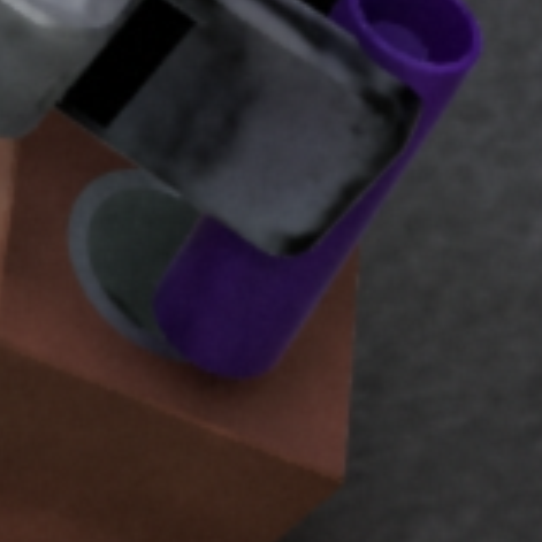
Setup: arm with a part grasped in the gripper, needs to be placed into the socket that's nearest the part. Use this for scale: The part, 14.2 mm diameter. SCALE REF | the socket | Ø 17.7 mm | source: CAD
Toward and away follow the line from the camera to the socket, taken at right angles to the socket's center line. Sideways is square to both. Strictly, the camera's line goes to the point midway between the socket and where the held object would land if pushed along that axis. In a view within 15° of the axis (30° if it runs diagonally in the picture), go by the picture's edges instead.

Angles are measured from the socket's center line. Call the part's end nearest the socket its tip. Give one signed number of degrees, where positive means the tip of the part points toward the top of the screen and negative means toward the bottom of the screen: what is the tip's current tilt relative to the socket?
-10

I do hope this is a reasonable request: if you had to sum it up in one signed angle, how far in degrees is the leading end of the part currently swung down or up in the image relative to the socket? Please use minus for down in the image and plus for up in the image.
-10°

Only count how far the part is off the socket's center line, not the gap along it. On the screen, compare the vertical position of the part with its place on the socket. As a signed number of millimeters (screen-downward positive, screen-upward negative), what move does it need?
-7.8 mm

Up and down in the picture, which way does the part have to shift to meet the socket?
Up
